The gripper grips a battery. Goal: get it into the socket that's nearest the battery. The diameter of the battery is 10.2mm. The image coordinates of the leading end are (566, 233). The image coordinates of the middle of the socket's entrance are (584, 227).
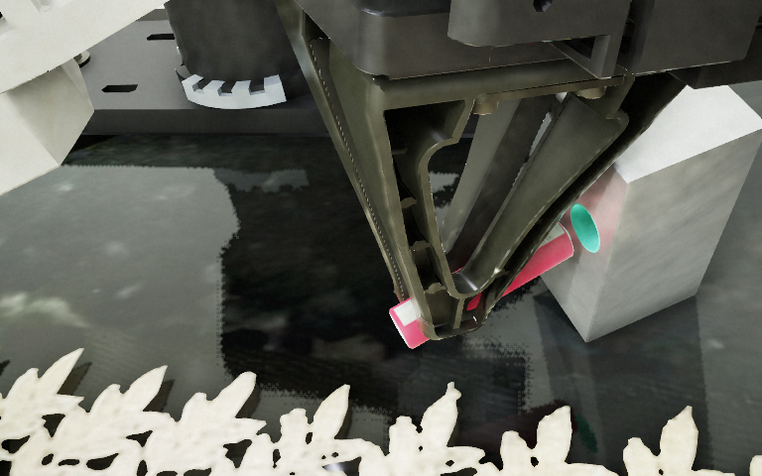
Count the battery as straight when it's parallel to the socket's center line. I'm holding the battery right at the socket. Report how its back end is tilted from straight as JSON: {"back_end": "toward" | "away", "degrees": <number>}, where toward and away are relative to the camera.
{"back_end": "away", "degrees": 6.6}

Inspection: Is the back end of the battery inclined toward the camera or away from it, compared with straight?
The back end is inclined 6.6° away from the camera.

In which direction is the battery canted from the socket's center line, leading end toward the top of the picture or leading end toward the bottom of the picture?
up

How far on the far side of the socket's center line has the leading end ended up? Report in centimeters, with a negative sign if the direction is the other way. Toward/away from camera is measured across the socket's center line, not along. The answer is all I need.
0.64

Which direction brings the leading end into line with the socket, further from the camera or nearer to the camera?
nearer

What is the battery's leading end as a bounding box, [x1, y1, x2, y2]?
[553, 214, 578, 252]

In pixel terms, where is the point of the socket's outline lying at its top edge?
(574, 205)

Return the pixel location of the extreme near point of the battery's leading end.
(572, 231)

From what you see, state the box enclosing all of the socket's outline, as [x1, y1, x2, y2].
[571, 204, 598, 250]

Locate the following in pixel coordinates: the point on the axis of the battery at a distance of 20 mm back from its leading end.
(491, 276)

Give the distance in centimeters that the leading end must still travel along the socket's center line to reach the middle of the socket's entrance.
0.18 cm

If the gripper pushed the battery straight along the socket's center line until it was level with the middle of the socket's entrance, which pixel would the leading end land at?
(573, 230)

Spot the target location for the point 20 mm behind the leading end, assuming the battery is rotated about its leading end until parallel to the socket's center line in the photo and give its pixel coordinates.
(488, 265)
